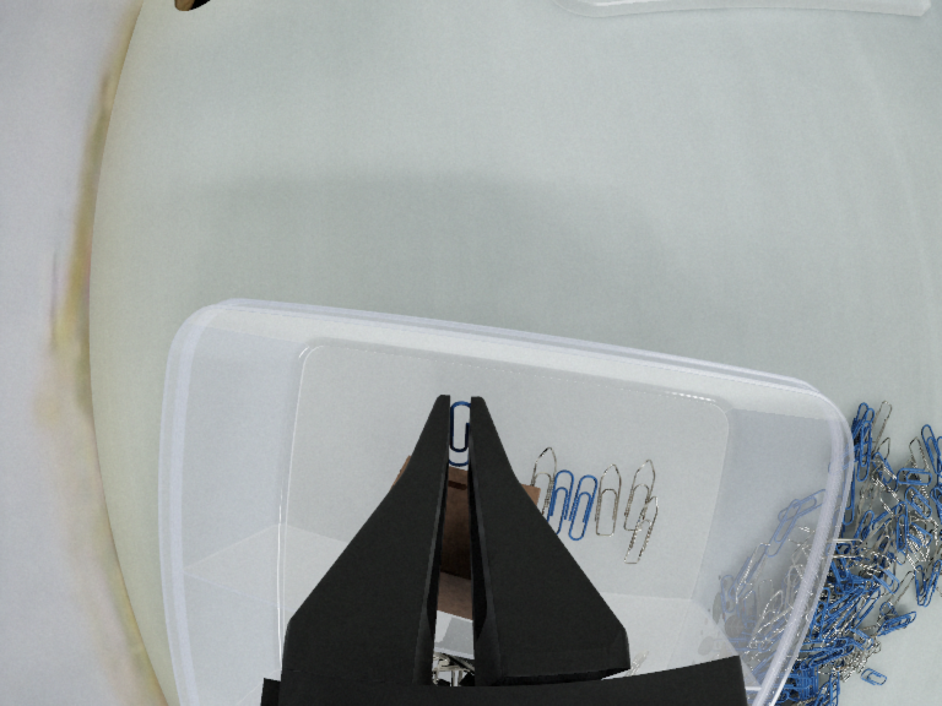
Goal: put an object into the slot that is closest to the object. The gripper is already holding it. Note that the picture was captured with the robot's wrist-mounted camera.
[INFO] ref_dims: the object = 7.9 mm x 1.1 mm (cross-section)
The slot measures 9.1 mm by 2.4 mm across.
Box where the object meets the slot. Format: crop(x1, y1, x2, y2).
crop(410, 380, 540, 510)
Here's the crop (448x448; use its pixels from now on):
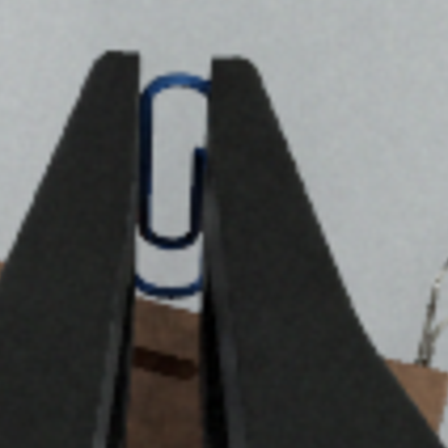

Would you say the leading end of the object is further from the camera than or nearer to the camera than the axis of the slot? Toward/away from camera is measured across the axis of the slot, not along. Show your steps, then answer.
Leading end at (167, 297), slot at (148, 360)
Gap along the axis ≈ 4.3 mm
Pushed straight in, it lands at (166, 327)
Its miss has a component of 33.0 px further from the camera
Scale that way ≈ 8.55 px/mm
Offset = 33.0 / 8.55 = 3.9 mm
=> further

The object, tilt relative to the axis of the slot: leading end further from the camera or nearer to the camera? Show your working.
Leading end at (167, 297)
20 mm back along its center line: (172, 145)
If it were straight, that would be at (174, 133)
The difference has a component of 11.4 px nearer to the camera
At about 8.59 px/mm, that's 11.4 / 8.59 = 1.3 mm
Its tail end leans asin(1.3 / 20) = 4° that way, so its leading end points further from the camera
=> further

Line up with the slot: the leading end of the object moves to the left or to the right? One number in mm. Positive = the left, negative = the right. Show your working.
Leading end at (167, 297), slot at (148, 360)
Gap along the axis ≈ 4.3 mm
Pushed straight in, it lands at (166, 327)
Its miss has a component of 16.9 px to the right
Scale that way ≈ 11.18 px/mm
Offset = 16.9 / 11.18 = 1.5 mm
=> 1.5

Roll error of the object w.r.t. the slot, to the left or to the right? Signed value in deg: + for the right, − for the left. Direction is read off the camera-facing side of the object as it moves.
14

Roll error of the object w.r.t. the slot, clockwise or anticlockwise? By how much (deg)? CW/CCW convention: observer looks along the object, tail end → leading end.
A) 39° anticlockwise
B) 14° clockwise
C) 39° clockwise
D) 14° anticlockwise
D

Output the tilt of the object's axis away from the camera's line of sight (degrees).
37°

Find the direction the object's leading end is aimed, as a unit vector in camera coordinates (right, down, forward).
[-0.04, 0.78, 0.63]

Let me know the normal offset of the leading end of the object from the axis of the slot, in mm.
4.1 mm
